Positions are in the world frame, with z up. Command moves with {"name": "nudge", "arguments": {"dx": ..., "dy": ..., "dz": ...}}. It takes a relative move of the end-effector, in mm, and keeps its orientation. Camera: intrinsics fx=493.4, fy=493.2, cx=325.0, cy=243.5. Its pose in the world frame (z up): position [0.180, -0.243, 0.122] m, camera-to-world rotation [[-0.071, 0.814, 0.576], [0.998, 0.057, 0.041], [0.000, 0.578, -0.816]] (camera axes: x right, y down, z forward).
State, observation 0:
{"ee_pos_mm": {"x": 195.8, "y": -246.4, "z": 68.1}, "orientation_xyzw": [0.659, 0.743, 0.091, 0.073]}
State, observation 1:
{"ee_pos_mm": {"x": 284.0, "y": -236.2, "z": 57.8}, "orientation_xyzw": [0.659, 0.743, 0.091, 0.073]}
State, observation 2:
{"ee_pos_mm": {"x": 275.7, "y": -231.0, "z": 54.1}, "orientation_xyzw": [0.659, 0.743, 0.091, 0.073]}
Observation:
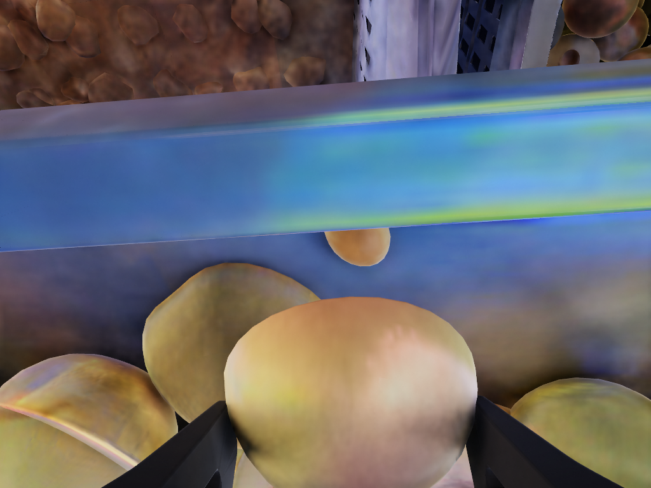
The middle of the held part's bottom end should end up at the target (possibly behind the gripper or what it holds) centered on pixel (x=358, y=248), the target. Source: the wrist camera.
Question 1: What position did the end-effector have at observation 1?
{"x": 284.0, "y": -236.2, "z": 57.8}

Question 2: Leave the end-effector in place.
{"name": "nudge", "arguments": {"dx": 0.0, "dy": 0.0, "dz": 0.0}}
